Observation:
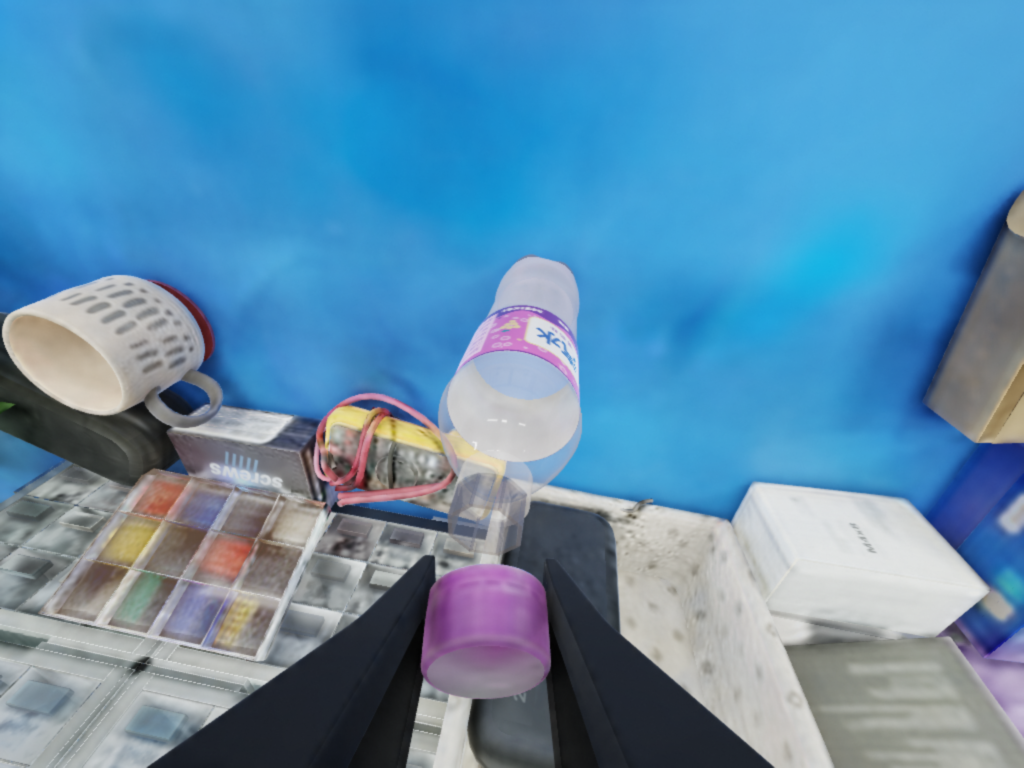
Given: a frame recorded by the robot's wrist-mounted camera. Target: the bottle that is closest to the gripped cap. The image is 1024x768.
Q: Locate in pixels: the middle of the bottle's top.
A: x=484, y=531

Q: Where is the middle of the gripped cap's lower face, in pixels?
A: x=487, y=597

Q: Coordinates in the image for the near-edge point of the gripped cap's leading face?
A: x=495, y=563

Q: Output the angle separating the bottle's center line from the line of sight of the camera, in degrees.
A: 54

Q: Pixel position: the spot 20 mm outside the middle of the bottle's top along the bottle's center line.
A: x=470, y=594

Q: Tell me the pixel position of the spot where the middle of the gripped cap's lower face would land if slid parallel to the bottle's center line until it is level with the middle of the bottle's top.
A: x=500, y=527

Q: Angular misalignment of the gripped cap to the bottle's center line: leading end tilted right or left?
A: Left

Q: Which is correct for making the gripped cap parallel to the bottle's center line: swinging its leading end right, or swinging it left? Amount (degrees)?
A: 10° right

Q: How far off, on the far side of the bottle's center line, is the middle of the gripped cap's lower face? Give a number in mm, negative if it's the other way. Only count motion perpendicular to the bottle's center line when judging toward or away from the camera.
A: -3.4

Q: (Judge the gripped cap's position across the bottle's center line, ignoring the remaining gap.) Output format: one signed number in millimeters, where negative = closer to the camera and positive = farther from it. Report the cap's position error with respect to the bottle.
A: -3.4
